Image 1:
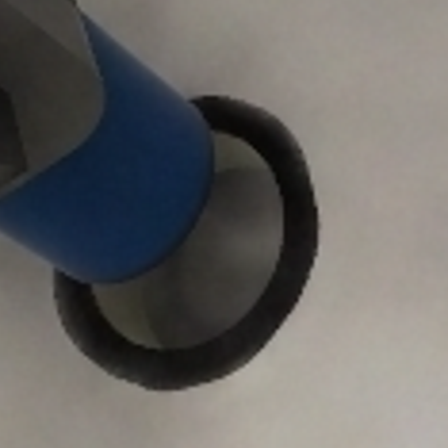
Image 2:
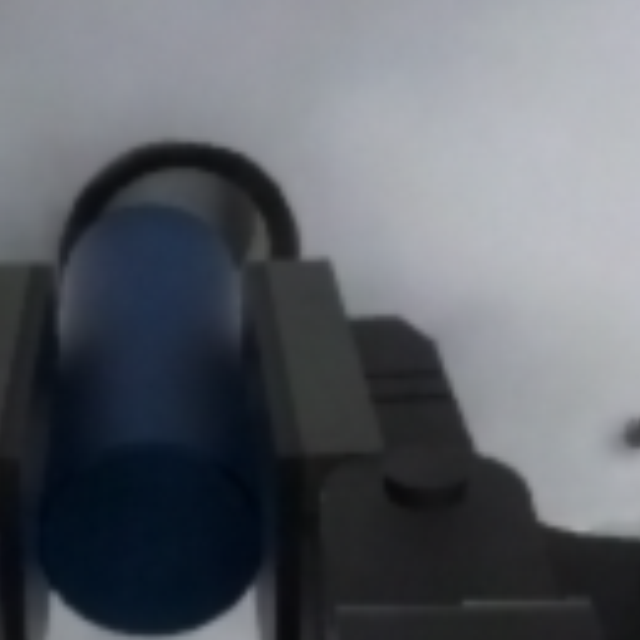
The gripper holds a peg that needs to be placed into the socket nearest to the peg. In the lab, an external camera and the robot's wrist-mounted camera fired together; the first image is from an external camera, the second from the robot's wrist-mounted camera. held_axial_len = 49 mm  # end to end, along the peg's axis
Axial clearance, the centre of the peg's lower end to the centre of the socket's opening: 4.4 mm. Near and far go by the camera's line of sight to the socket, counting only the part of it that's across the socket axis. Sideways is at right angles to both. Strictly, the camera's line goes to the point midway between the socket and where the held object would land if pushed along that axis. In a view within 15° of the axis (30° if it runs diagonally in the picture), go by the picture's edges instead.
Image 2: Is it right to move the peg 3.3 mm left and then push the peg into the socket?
Not yet. That move goes the wrong way. Tilt the peg's tail end 6 degrees right, pivoting on its leading end. Move the peg 3.3 mm right. Then guide it straight in.
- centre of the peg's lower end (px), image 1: (128, 186)
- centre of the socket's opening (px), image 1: (179, 235)
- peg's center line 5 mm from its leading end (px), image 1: (89, 159)
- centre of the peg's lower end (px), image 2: (150, 282)
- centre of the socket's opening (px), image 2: (179, 256)
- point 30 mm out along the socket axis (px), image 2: (224, 381)
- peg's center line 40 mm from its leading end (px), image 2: (150, 485)
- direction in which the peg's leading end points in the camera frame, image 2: [0.02, -0.19, 0.98]
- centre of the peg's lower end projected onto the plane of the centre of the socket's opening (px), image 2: (145, 266)
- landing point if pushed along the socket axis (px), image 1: (157, 205)
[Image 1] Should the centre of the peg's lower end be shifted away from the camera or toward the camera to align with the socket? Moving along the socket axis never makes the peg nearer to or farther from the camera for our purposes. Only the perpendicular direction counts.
toward
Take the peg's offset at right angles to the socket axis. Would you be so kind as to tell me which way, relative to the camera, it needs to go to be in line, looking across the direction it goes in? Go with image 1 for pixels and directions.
Toward the camera
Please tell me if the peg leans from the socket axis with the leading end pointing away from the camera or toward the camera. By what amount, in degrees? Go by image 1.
toward, 6 degrees
